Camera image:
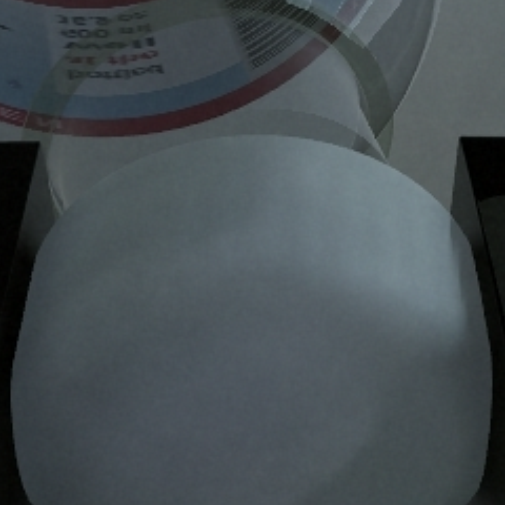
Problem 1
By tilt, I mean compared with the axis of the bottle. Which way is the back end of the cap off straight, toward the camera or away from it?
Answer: Toward the camera, by 5°.
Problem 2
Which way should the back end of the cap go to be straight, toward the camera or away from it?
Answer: Away from the camera, by 5°.
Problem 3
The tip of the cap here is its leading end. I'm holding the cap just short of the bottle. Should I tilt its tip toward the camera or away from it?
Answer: Toward the camera.
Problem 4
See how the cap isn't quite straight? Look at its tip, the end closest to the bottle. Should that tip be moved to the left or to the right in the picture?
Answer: Left
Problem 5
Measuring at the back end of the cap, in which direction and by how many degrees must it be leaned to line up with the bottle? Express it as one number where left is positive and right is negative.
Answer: -12°
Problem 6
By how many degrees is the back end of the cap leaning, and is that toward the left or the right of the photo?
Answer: 12°, toward the left.
